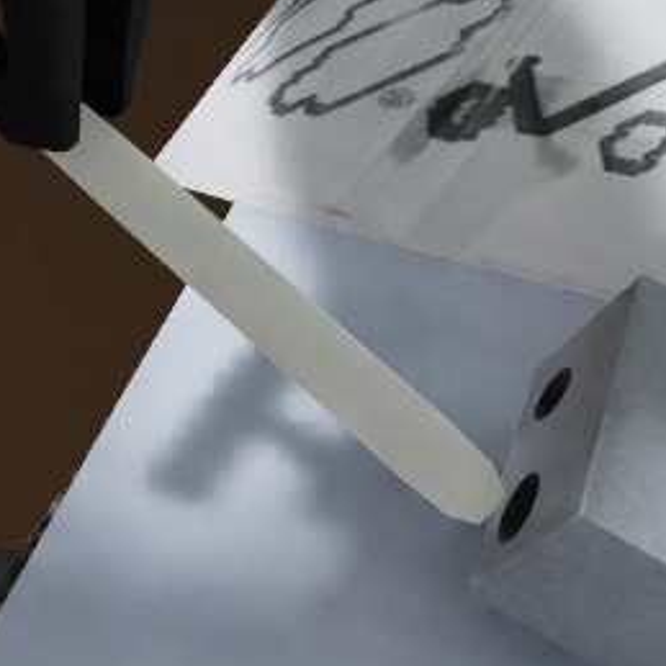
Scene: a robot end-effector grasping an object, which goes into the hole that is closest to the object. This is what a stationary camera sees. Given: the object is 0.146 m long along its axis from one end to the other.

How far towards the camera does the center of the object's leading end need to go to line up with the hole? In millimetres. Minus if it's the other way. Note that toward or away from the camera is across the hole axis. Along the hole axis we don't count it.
-0.9
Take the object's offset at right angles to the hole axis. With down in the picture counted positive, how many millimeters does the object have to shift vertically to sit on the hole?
-2.1 mm
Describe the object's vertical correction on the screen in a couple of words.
Move it up
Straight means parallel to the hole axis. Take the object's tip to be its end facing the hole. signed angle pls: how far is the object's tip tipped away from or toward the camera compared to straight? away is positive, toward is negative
-9°
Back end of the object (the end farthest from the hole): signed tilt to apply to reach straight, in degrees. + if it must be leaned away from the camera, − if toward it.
-9°
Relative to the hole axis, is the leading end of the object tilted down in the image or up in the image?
down
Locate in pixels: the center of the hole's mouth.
(518, 507)
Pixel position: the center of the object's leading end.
(491, 508)
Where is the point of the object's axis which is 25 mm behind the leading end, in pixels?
(363, 394)
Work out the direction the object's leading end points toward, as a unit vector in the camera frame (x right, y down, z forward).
[0.71, 0.67, -0.22]
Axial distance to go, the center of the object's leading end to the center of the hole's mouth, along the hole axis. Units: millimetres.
3.5 mm
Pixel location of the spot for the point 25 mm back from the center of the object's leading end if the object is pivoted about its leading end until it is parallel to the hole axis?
(344, 424)
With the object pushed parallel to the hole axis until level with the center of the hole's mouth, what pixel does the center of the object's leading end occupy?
(512, 520)
